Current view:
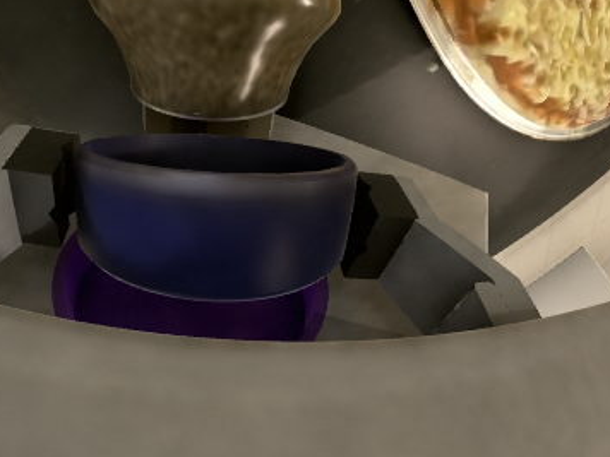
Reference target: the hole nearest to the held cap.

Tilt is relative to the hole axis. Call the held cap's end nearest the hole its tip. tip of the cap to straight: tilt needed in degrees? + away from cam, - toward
+24°
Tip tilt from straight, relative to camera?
24° toward the camera.
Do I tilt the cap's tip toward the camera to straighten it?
No.
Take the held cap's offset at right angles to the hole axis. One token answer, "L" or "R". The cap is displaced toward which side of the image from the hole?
R
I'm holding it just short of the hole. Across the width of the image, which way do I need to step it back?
To the left.
